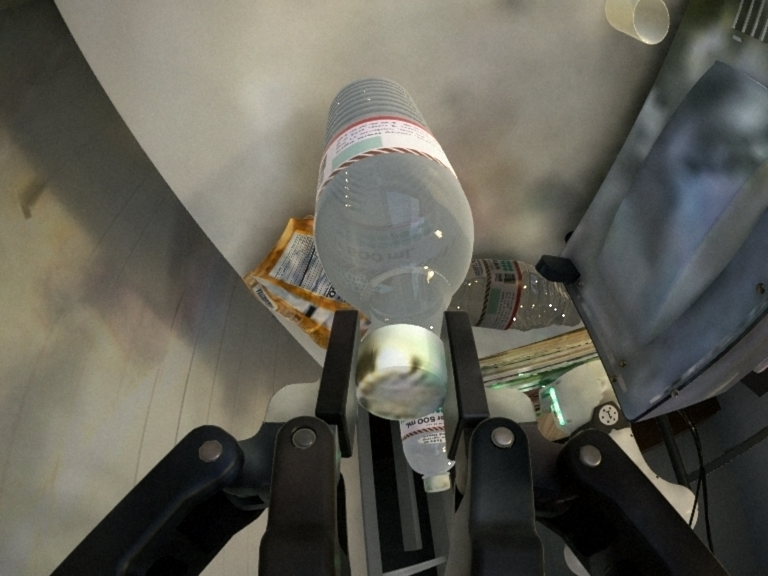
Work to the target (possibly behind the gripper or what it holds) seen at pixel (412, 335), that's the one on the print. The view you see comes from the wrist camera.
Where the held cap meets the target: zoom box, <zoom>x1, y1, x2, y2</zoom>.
<zoom>310, 230, 500, 420</zoom>
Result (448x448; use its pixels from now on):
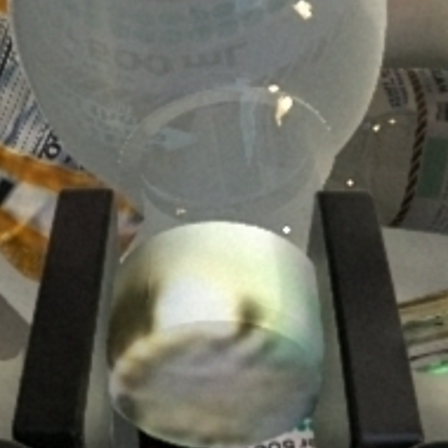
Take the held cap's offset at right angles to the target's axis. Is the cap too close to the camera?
No.
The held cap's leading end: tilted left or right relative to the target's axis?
Right
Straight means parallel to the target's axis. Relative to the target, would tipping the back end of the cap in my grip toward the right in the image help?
Yes
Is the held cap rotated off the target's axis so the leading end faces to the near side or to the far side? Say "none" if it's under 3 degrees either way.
Far side
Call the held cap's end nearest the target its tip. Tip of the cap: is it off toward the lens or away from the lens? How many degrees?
Away from the lens, 14°
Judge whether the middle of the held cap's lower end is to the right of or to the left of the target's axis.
Left
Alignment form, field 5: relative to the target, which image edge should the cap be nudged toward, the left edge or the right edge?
Right edge
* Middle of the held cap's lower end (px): x=216, y=303
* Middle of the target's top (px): x=241, y=248
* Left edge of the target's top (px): x=147, y=262
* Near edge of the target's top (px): x=233, y=190
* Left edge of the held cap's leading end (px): x=111, y=311
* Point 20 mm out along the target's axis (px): x=264, y=389
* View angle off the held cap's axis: 46 degrees
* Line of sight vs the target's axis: 56 degrees
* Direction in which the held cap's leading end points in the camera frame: [0.04, -0.56, 0.82]
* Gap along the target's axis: 6.0 mm
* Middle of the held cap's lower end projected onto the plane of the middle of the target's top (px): x=211, y=264
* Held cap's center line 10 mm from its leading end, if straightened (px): x=226, y=374
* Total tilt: 15 degrees
